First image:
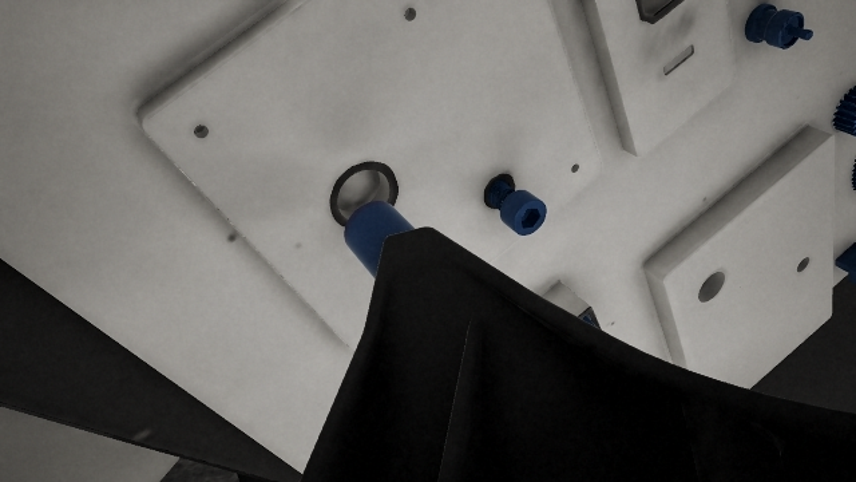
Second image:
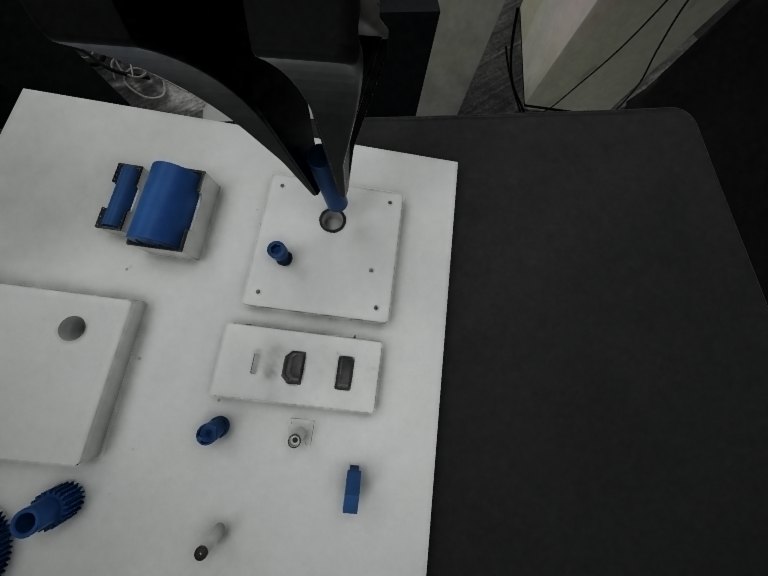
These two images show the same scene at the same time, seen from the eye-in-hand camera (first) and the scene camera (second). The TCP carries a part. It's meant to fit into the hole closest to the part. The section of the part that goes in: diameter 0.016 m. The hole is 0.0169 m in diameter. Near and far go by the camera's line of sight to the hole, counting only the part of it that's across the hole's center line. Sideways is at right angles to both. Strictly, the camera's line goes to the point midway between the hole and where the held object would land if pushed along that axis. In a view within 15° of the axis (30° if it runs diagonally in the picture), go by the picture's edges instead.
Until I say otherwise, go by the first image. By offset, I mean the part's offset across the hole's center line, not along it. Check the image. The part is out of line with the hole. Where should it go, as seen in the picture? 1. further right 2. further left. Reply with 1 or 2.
1
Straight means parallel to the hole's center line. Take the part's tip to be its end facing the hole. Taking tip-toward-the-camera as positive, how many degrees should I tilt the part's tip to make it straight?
-4 degrees
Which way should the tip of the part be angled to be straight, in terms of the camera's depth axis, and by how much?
Away from the camera, 4°
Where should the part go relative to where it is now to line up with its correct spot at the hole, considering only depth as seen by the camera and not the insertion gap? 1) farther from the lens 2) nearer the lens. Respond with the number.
1
